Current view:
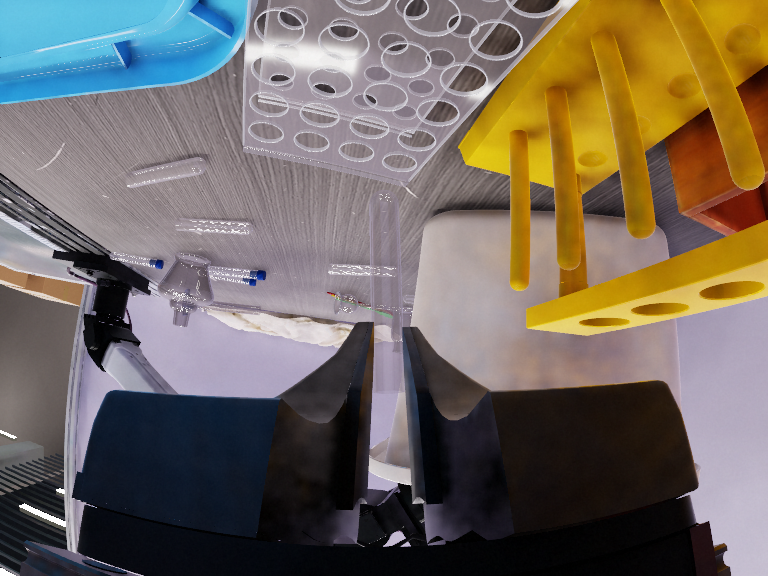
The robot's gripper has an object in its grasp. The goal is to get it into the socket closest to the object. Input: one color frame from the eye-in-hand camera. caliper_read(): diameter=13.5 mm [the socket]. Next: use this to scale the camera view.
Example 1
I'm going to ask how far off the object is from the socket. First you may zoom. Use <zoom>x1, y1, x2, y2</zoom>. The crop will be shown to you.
<zoom>250, 150, 460, 360</zoom>
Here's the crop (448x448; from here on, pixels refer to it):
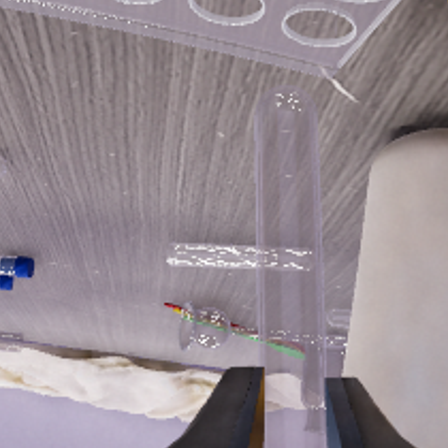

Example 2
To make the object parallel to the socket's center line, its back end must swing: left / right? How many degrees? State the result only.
7° left

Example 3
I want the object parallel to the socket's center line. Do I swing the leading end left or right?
Right

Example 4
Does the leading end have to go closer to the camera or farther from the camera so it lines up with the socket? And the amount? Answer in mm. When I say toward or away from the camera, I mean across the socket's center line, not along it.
0.4 mm farther

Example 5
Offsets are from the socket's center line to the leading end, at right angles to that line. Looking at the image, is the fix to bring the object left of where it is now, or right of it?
The fix is to bring it right.

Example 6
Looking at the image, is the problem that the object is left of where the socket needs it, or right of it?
It's left of it.

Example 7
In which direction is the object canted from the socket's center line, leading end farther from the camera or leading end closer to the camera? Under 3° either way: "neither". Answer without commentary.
Closer

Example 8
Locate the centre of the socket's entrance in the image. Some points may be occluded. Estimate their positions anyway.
[319, 29]

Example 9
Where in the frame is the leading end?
[285, 87]

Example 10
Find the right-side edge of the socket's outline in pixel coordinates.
[354, 33]

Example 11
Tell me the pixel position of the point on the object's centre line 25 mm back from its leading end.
[288, 215]

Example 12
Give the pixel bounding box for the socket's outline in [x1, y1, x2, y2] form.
[284, 10, 354, 46]

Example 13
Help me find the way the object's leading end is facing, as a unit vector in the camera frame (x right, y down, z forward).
[-0.02, -0.99, 0.15]

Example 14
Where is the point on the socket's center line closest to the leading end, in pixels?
[312, 91]

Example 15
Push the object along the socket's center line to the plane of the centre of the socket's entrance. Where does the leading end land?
[292, 25]

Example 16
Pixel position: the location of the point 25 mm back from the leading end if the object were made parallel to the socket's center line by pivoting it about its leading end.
[270, 212]

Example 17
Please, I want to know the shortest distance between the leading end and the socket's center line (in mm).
5.2
